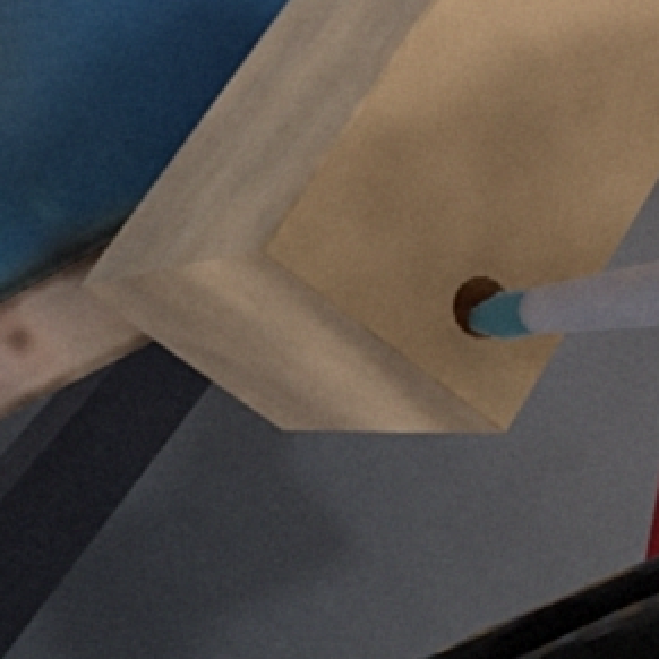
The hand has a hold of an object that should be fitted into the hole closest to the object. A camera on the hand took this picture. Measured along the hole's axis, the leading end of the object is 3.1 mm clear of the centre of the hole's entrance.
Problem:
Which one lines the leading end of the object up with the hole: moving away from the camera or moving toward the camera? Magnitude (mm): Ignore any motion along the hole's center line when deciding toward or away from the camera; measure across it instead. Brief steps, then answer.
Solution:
Leading end at (475, 319), hole at (481, 307)
Gap along the axis ≈ 3.1 mm
Pushed straight in, it lands at (462, 321)
Its miss has a component of 20.6 px toward the camera
Scale that way ≈ 9.32 px/mm
Offset = 20.6 / 9.32 = 2.2 mm
Final answer: Away, 2.2 mm

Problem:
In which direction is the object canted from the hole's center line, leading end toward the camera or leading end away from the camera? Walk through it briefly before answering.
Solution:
If it were straight, the object would be seen about 25° from end-on
It's seen about 29° from end-on
Its tail end leans 29 - 25 = 4° away from the camera, so its leading end points toward the camera
Final answer: Toward

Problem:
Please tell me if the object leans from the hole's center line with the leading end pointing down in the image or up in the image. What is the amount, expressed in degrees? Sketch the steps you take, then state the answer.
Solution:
Leading end at (475, 319)
20 mm back along its center line: (586, 304)
If it were straight, that would be at (573, 310)
The difference has a component of 5.3 px up in the image
At about 11.38 px/mm, that's 5.3 / 11.38 = 0.5 mm
Its tail end leans asin(0.5 / 20) = 1° that way, so its leading end points down in the image
Final answer: Down, 1 degree

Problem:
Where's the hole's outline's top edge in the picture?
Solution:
(478, 275)

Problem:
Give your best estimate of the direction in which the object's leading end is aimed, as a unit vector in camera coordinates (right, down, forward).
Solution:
[-0.59, 0.16, 0.79]

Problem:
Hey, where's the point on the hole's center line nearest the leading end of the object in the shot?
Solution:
(495, 305)
